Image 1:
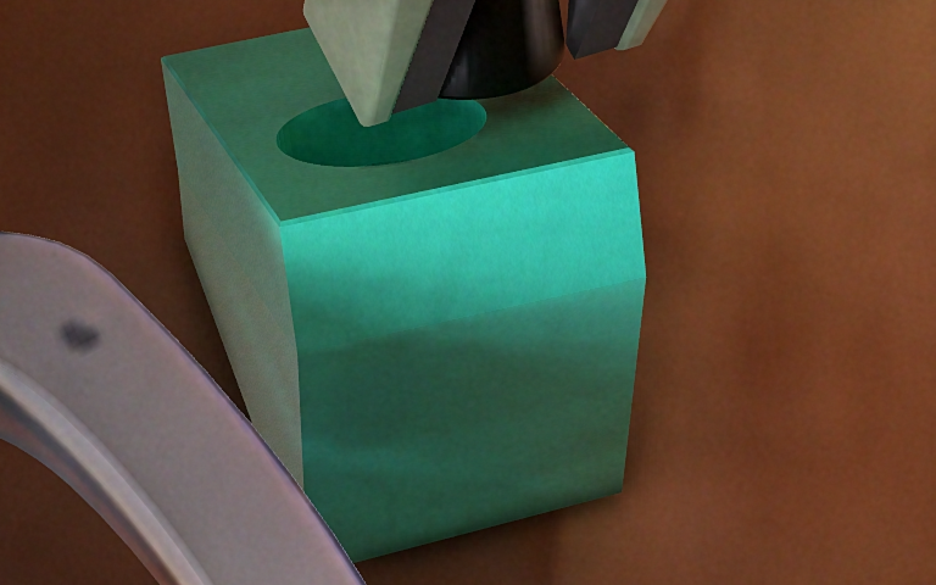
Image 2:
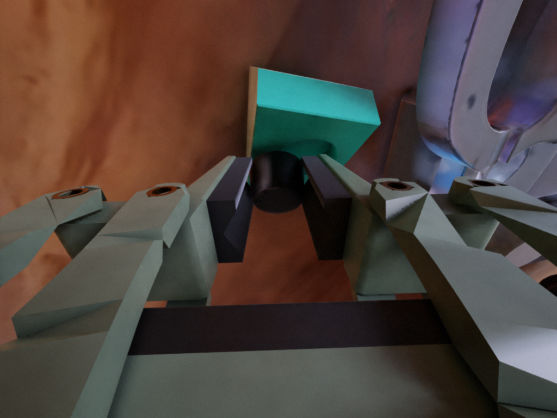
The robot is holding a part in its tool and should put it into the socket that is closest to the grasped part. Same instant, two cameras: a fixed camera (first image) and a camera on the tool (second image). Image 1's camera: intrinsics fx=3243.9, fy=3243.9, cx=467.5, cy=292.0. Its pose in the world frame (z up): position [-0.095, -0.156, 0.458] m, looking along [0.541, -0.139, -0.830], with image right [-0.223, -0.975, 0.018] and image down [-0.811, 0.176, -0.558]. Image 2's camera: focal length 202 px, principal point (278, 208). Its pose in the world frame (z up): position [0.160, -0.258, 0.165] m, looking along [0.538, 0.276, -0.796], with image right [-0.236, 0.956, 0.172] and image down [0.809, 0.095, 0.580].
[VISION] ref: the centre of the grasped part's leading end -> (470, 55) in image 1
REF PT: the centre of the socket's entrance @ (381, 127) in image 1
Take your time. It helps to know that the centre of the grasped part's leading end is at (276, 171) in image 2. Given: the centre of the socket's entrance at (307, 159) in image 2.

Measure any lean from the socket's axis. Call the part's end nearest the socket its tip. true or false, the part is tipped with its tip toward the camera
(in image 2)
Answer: false
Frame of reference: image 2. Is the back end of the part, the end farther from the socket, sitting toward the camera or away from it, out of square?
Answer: Toward the camera
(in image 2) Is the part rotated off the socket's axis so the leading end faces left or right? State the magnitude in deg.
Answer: Left, 2°
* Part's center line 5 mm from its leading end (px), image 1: (469, 26)
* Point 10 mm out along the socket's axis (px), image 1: (373, 64)
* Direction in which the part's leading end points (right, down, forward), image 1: [0.04, 0.84, 0.53]
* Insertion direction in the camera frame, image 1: [0.11, 0.91, 0.40]
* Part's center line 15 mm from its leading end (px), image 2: (277, 194)
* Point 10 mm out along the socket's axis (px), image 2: (308, 175)
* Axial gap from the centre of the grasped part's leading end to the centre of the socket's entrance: 7.1 mm
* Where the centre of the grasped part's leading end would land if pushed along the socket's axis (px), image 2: (276, 159)
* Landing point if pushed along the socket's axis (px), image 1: (475, 99)
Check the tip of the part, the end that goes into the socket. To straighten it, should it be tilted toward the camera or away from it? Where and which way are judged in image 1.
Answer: Toward the camera
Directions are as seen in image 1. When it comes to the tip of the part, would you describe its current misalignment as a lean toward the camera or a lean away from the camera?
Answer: Away
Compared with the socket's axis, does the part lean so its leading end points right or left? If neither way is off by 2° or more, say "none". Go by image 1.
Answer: Left
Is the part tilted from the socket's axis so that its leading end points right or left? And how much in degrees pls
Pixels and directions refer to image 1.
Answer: Left, 3°
